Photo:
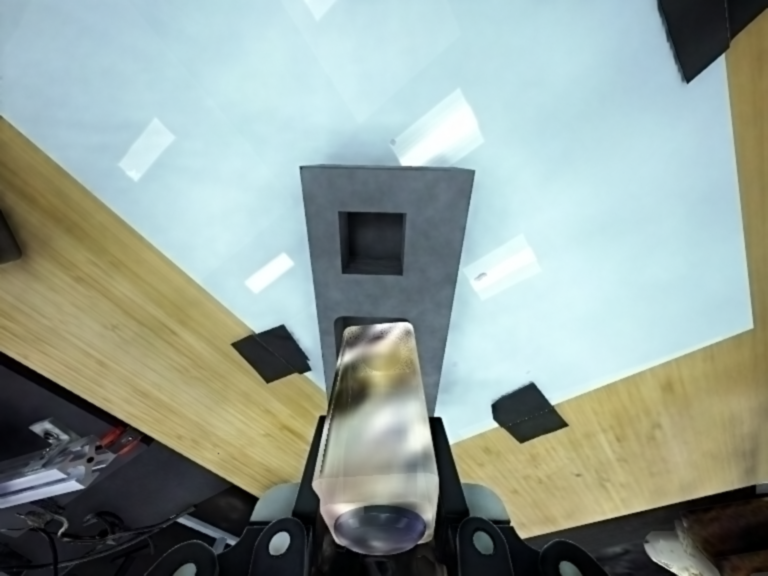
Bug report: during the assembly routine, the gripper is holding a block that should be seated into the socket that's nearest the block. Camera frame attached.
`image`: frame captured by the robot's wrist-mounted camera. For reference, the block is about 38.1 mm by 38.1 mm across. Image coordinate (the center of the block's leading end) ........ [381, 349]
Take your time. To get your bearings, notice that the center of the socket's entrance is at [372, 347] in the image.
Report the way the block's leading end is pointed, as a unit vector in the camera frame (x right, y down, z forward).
[0.00, -0.49, 0.87]

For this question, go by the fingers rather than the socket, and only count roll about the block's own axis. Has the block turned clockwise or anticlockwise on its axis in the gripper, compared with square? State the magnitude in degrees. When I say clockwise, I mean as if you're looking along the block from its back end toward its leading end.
8° anticlockwise

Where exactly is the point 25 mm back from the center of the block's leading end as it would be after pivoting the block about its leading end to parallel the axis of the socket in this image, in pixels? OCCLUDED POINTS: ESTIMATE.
[379, 384]

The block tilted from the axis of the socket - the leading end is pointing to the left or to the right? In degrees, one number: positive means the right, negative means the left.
-2

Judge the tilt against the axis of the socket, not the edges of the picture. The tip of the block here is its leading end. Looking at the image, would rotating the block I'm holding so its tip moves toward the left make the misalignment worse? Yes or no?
Yes

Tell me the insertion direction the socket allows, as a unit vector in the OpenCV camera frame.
[0.02, -0.46, 0.89]

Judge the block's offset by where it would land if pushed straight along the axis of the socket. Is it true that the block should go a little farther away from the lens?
Yes

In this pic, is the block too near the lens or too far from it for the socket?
Too near

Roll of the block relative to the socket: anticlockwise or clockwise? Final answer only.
Anticlockwise

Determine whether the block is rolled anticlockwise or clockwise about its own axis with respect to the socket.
Anticlockwise

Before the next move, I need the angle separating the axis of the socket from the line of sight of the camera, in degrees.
41

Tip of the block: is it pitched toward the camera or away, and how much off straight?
Toward, 2°

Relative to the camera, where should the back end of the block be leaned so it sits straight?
Toward the camera

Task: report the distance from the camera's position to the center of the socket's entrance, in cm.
15.3 cm

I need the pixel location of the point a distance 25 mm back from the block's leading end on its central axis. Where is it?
[380, 385]
